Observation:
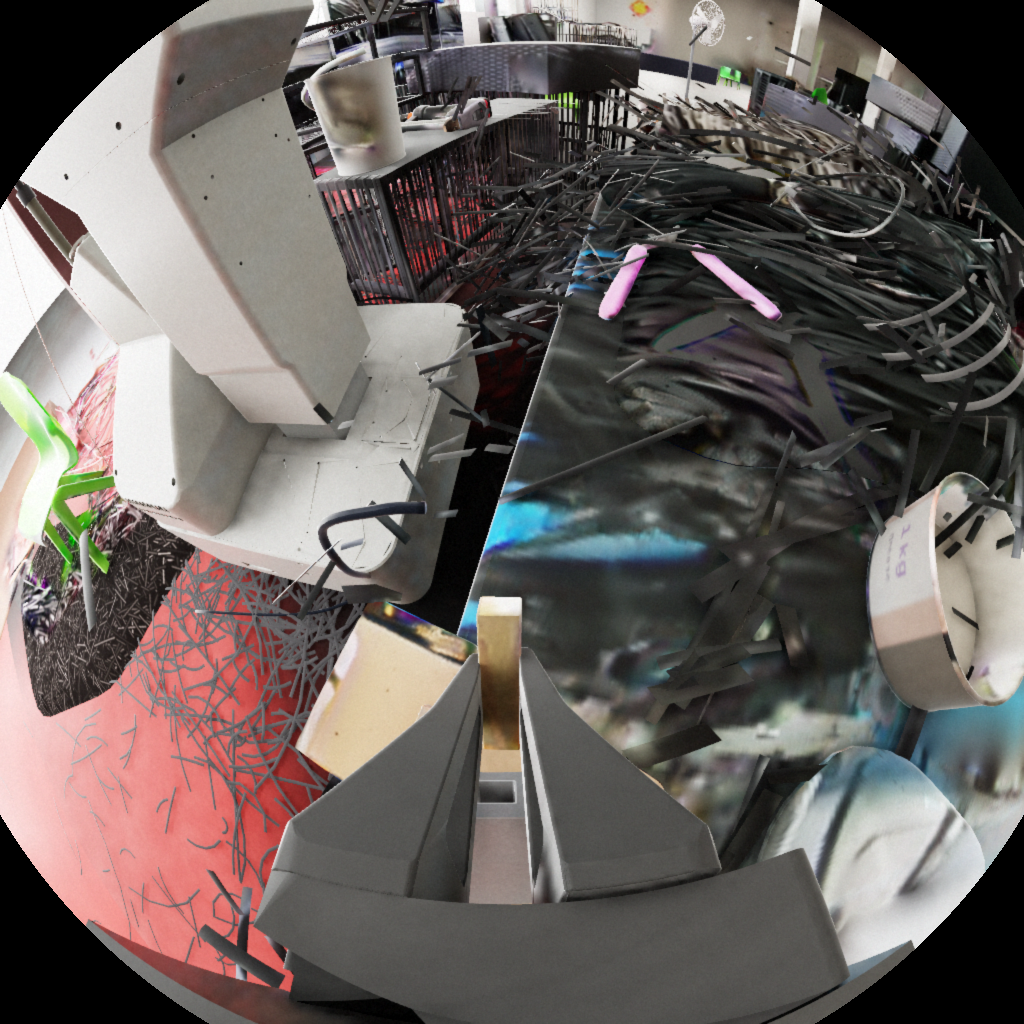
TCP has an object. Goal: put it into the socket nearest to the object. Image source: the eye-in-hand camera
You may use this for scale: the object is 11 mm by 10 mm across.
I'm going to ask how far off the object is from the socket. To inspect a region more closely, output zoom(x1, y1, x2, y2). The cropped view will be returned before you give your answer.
zoom(350, 610, 590, 850)
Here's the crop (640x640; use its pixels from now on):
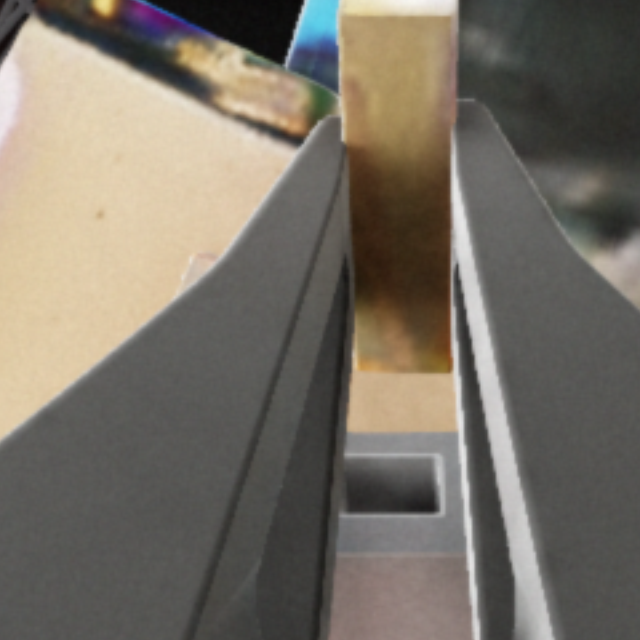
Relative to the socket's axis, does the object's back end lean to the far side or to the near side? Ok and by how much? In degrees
12 degrees to the near side
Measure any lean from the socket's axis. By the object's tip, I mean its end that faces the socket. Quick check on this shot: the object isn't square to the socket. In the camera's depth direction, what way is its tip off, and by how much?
Away from the camera, 12°
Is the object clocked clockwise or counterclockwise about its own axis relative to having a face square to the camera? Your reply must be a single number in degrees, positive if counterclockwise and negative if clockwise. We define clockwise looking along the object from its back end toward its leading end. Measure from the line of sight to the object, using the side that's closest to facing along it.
-3
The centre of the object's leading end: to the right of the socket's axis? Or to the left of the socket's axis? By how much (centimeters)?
0.26 cm right
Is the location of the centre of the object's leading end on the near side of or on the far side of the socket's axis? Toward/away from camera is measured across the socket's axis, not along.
far side
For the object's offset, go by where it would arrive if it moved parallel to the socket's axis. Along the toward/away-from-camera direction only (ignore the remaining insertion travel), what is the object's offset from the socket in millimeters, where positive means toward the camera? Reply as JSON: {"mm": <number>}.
{"mm": -6.8}
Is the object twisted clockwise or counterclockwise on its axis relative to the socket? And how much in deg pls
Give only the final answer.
2 degrees clockwise
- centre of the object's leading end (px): [405, 344]
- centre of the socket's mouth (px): [388, 484]
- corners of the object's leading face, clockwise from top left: [361, 314], [453, 317], [452, 375], [354, 373]
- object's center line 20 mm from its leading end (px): [403, 217]
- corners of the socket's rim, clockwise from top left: [339, 456], [438, 456], [440, 513], [334, 513]
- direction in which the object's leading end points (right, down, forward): [0.00, 0.97, 0.24]
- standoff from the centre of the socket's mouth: 1.66 cm
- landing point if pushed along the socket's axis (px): [408, 449]
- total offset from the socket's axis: 0.73 cm
